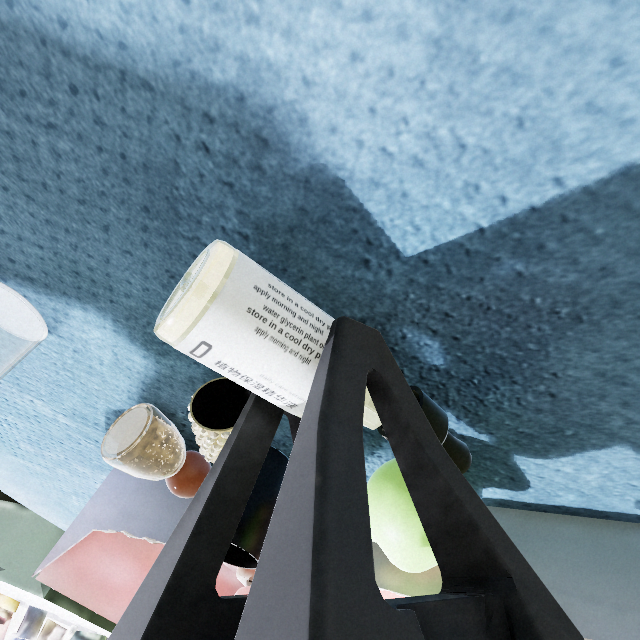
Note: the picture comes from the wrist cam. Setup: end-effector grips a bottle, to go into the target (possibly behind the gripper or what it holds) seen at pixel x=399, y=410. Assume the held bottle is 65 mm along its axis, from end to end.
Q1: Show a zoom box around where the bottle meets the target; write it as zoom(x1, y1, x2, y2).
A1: zoom(230, 280, 460, 510)
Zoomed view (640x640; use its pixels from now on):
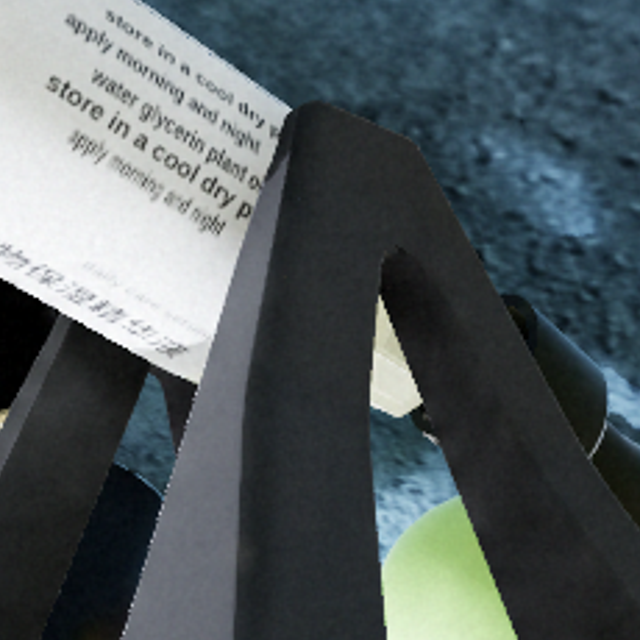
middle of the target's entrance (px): x=470, y=363
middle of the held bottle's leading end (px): x=412, y=355
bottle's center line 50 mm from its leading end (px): x=18, y=104
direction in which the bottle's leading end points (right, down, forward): [0.75, 0.53, 0.39]
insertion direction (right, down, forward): [0.72, 0.63, 0.29]
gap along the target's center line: 6.3 mm
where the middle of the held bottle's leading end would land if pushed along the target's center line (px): x=451, y=388
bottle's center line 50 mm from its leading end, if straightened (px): x=49, y=48
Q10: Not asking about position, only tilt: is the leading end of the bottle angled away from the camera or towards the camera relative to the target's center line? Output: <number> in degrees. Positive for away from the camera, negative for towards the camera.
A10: 6
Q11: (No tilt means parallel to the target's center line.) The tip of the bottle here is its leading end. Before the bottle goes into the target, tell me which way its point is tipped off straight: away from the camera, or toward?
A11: Away
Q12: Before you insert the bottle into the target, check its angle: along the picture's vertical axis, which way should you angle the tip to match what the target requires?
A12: Down
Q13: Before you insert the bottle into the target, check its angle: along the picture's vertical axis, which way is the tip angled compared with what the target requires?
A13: Up
